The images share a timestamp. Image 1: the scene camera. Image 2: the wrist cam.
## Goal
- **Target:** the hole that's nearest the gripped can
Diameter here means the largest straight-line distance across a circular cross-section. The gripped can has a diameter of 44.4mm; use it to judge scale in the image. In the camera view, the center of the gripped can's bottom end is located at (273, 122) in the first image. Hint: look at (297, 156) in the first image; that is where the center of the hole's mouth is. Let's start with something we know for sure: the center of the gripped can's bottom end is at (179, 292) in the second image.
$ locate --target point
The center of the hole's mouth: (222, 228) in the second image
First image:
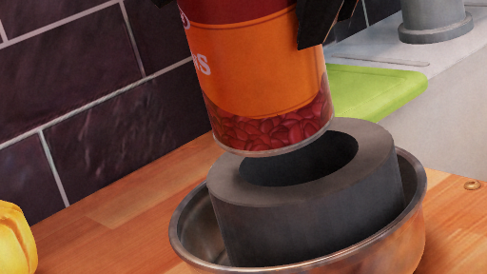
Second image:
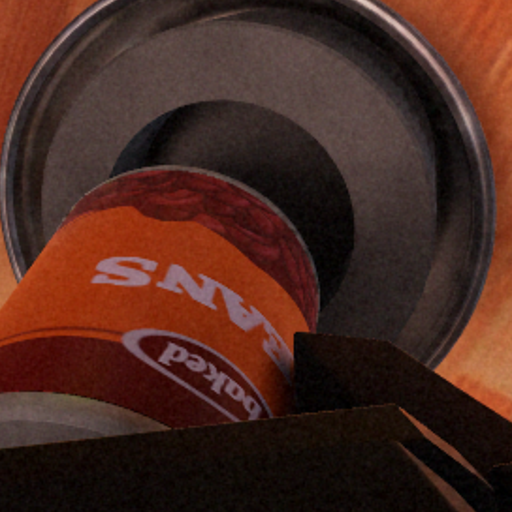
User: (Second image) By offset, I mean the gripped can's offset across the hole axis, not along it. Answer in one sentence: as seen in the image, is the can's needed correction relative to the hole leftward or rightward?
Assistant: Its needed correction is rightward.
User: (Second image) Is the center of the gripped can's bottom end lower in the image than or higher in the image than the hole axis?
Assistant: Lower
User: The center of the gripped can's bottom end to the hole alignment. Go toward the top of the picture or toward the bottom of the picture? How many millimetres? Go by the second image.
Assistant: 6.2 mm up
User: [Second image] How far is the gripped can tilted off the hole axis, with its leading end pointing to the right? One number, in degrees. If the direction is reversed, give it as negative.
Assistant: -6
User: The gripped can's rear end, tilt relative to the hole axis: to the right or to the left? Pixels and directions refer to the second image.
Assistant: Right
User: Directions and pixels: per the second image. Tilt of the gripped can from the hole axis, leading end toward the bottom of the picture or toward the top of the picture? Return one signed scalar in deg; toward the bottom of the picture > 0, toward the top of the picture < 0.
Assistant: -7
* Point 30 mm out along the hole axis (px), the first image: (279, 82)
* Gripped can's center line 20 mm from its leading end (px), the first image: (262, 73)
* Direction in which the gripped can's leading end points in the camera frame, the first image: [0.21, 0.83, 0.52]
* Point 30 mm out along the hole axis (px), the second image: (174, 286)
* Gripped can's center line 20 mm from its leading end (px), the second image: (154, 360)
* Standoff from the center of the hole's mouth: 17.2 mm
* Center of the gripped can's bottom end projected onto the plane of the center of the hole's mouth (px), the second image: (205, 259)
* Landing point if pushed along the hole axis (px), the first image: (284, 164)
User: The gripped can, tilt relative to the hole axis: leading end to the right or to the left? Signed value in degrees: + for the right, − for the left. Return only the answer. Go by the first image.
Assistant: -1
